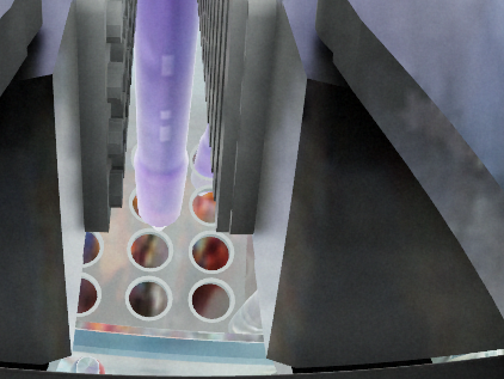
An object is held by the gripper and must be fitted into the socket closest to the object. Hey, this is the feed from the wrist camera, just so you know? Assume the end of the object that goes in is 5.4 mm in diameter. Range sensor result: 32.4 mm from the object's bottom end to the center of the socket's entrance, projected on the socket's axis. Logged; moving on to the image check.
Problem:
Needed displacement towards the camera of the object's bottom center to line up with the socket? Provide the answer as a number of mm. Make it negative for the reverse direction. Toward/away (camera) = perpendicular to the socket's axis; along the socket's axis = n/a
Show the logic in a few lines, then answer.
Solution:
Bottom at [158, 228], socket at [150, 249]
Gap along the axis ≈ 32.4 mm
Pushed straight in, it lands at [150, 260]
Its miss has a component of 10.0 px nearer to the camera
Scale that way ≈ 3.19 px/mm
Offset = 10.0 / 3.19 = 3.1 mm
=> -3.1
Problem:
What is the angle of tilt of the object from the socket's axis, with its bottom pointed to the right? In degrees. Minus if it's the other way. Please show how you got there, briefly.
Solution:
Bottom at [158, 228]
50 mm back along its center line: [161, 147]
If it were straight, that would be at [178, 156]
The difference has a component of 18.6 px to the left
At about 4.99 px/mm, that's 18.6 / 4.99 = 3.7 mm
Its top leans asin(3.7 / 50) = 4° that way, so its bottom points to the right
=> 4
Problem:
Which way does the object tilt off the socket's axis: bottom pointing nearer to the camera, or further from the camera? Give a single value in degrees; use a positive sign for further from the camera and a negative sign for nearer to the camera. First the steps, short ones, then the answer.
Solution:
If it were straight, the object would be seen about 18° from end-on
It's seen about 19° from end-on
Its top leans 19 - 18 = 1° further from the camera, so its bottom points nearer to the camera
=> -1
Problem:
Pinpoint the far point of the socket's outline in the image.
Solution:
[155, 231]
